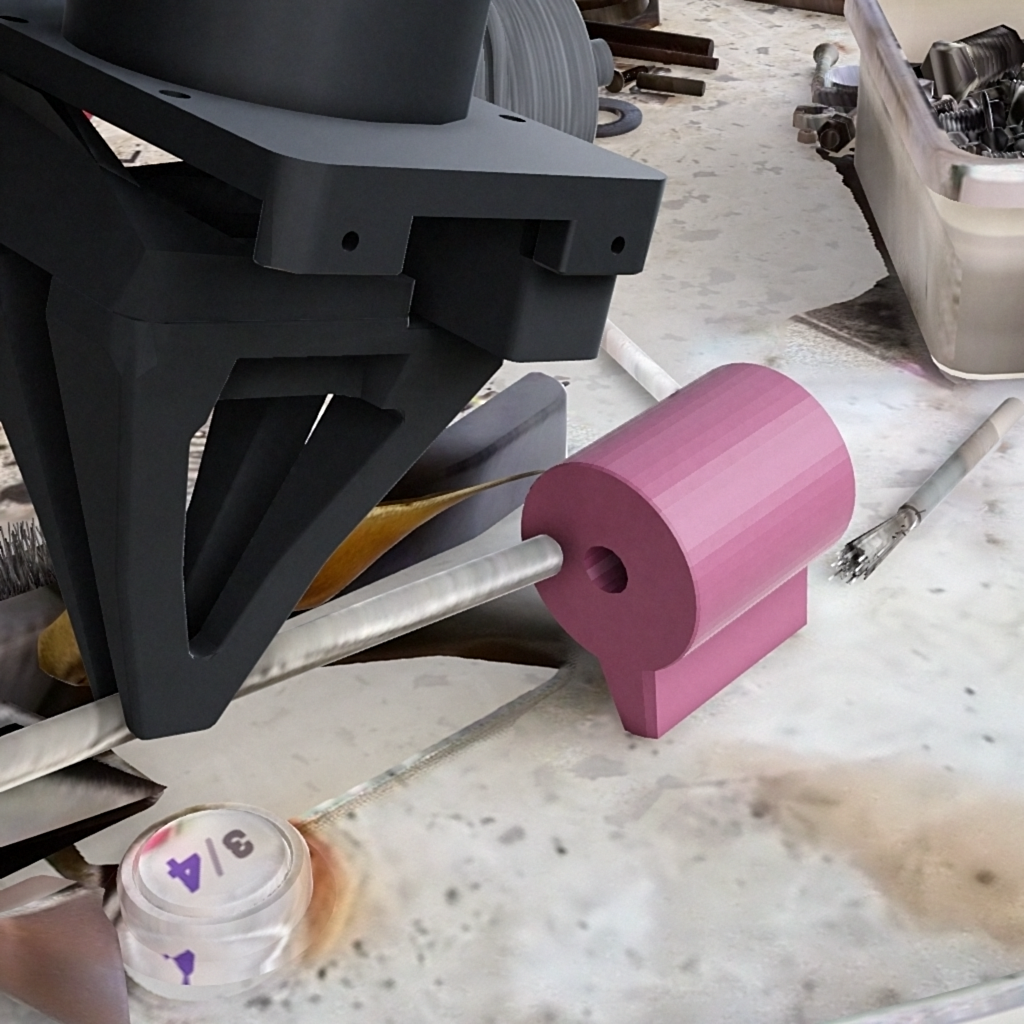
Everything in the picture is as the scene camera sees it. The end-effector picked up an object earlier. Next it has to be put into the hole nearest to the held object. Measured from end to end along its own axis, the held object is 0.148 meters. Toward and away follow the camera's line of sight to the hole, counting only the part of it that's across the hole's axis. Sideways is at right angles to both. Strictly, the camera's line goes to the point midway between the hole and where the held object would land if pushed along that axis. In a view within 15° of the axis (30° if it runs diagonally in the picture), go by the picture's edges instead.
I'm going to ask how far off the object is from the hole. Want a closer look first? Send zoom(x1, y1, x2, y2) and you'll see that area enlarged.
zoom(350, 390, 650, 690)
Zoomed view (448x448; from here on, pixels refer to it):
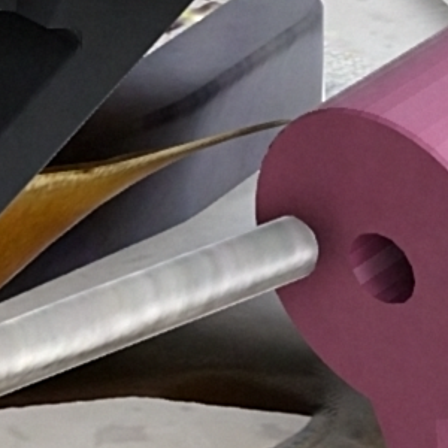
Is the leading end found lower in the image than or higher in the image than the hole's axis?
higher
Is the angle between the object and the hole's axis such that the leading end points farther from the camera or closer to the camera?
closer
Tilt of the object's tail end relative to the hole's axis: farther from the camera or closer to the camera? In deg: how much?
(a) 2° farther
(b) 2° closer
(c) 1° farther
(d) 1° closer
a
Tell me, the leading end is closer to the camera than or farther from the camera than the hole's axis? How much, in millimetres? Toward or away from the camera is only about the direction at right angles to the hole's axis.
5.3 mm farther
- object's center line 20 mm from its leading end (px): (171, 291)
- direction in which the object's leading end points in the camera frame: [0.77, -0.27, 0.57]
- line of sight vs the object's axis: 54°
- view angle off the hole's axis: 50°
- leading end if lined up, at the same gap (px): (363, 281)
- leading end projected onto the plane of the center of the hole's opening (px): (322, 230)
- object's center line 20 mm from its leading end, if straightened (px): (190, 316)
